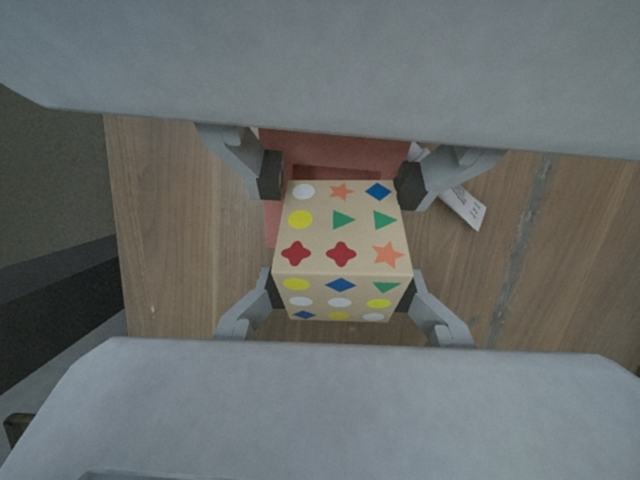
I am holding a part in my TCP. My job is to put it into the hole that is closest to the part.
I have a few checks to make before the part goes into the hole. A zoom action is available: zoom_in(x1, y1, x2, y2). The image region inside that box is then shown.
zoom_in(240, 100, 470, 330)
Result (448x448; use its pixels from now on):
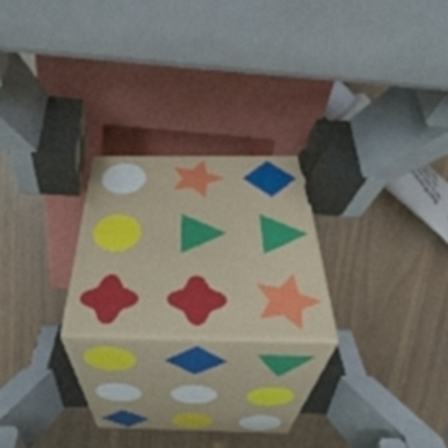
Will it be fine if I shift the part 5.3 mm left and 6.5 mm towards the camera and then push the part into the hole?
No. That move goes the wrong way. Tilt the part's tail end 4° right and 12° towards the camera, pivoting on its leading end. Twist it 8° clockwise, as seen from its tail end. Move the part 5.3 mm left and 6.5 mm away from the camera. Then push it straight in.
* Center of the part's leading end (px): [193, 224]
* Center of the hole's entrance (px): [176, 207]
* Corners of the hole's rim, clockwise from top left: [95, 123], [276, 139], [238, 273], [94, 263]
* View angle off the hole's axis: 34°
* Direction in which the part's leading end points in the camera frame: [0.05, -0.80, 0.59]
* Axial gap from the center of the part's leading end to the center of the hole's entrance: 20.2 mm
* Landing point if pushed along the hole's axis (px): [189, 190]
